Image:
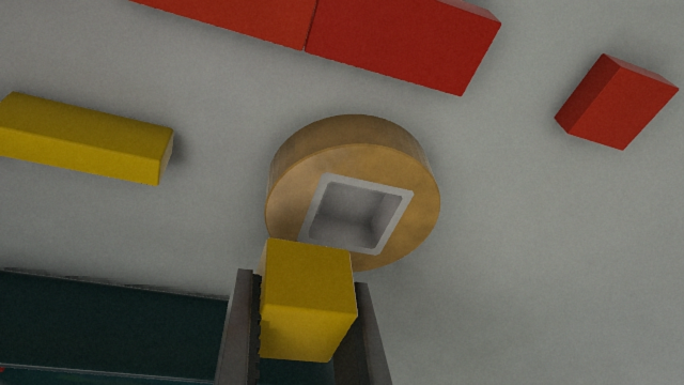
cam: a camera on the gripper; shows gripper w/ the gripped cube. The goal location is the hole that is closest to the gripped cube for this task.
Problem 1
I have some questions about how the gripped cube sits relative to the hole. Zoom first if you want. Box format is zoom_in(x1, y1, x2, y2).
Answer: zoom_in(150, 55, 480, 385)
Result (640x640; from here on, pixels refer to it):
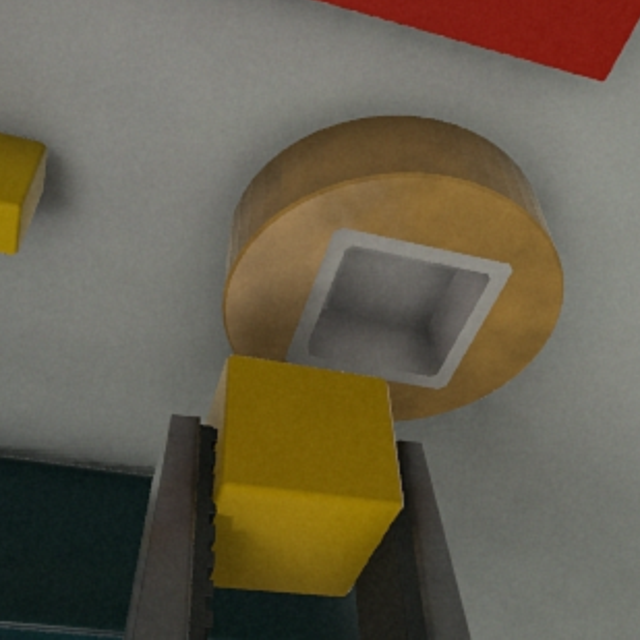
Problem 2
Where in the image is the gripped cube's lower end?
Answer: [288, 415]
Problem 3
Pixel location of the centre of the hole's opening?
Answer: [395, 316]
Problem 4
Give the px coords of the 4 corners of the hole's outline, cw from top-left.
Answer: [347, 244], [492, 275], [435, 377], [303, 354]
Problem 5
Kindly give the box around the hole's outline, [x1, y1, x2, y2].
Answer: [303, 244, 492, 377]
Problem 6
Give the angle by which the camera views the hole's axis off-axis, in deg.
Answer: 45°
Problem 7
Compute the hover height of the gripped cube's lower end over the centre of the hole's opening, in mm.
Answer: 28.3 mm
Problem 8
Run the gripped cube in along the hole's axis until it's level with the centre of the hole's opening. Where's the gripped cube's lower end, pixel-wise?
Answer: [288, 309]
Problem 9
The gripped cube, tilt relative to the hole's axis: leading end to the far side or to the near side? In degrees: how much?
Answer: Near side, 1°
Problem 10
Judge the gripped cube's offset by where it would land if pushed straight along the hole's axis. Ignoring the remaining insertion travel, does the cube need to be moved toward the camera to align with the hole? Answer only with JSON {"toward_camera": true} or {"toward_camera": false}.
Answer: {"toward_camera": false}
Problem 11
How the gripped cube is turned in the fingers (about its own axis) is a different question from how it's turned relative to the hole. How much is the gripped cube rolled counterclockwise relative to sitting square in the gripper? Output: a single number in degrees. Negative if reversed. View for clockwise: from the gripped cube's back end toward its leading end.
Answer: 0
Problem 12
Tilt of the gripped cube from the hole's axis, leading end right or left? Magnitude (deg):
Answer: Left, 1°
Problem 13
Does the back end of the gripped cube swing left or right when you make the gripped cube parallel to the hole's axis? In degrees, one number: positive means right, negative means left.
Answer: -1
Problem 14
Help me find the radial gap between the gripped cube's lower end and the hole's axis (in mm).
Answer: 22.8 mm
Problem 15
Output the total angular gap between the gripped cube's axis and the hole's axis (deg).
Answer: 1°
